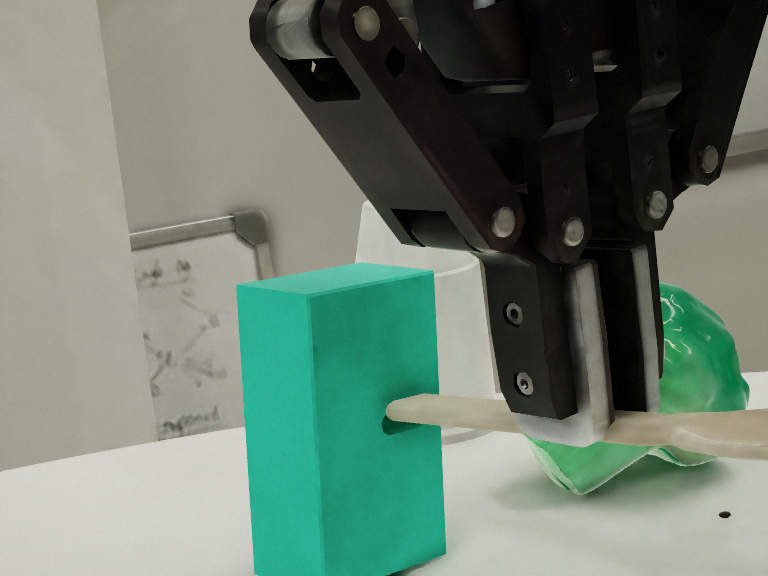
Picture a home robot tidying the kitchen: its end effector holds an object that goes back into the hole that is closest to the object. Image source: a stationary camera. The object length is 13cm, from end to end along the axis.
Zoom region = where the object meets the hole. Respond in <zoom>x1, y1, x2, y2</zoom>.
<zoom>310, 330, 530, 550</zoom>
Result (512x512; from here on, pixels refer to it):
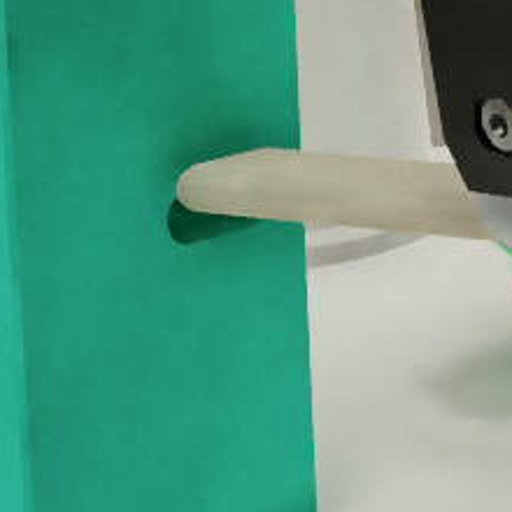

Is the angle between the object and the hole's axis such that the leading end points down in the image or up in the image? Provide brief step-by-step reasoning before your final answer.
Leading end at [224, 178]
30 mm back along its center line: [436, 195]
If it were straight, that would be at [445, 223]
The difference has a component of 25.6 px up in the image
At about 10.75 px/mm, that's 25.6 / 10.75 = 2.4 mm
Its back end leans asin(2.4 / 30) = 5° that way, so its leading end points down in the image
Answer: down

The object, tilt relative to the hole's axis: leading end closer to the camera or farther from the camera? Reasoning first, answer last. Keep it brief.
If it were straight, the object would be seen about 45° from end-on
It's seen about 41° from end-on
Its back end leans 45 - 41 = 4° closer to the camera, so its leading end points farther from the camera
Answer: farther

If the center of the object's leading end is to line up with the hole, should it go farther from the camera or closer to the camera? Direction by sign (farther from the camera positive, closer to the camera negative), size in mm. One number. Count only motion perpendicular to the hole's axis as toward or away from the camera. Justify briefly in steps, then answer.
Leading end at [224, 178], hole at [221, 208]
Gap along the axis ≈ 2.1 mm
Pushed straight in, it lands at [210, 175]
Its miss has a component of 17.1 px closer to the camera
Scale that way ≈ 7.17 px/mm
Offset = 17.1 / 7.17 = 2.4 mm
Answer: +2.4
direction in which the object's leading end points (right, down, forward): [-0.65, 0.00, 0.76]
